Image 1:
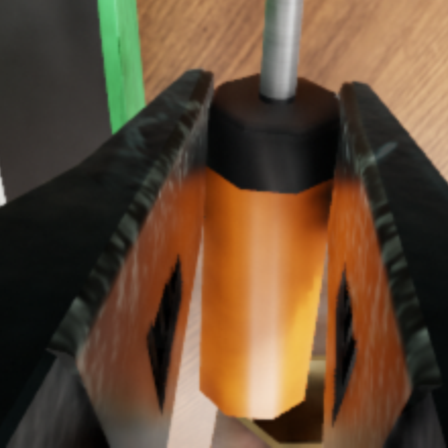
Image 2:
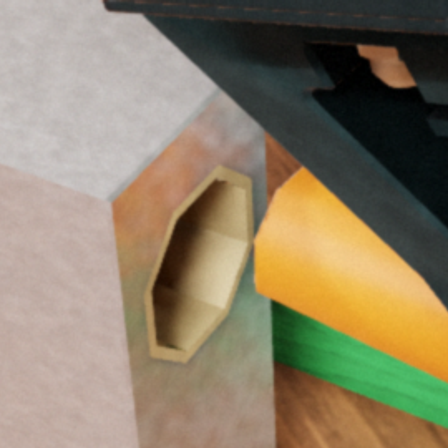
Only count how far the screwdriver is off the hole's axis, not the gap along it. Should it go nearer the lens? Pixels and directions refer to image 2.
Yes
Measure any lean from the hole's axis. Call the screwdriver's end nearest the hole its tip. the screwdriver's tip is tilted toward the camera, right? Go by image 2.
no
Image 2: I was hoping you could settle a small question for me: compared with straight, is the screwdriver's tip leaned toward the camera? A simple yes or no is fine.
No
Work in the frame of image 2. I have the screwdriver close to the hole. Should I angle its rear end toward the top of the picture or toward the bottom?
Top
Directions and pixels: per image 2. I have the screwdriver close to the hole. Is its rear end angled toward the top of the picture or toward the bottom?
Bottom
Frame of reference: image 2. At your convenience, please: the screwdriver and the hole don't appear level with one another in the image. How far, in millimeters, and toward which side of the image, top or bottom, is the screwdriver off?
Toward the top, 8.4 mm
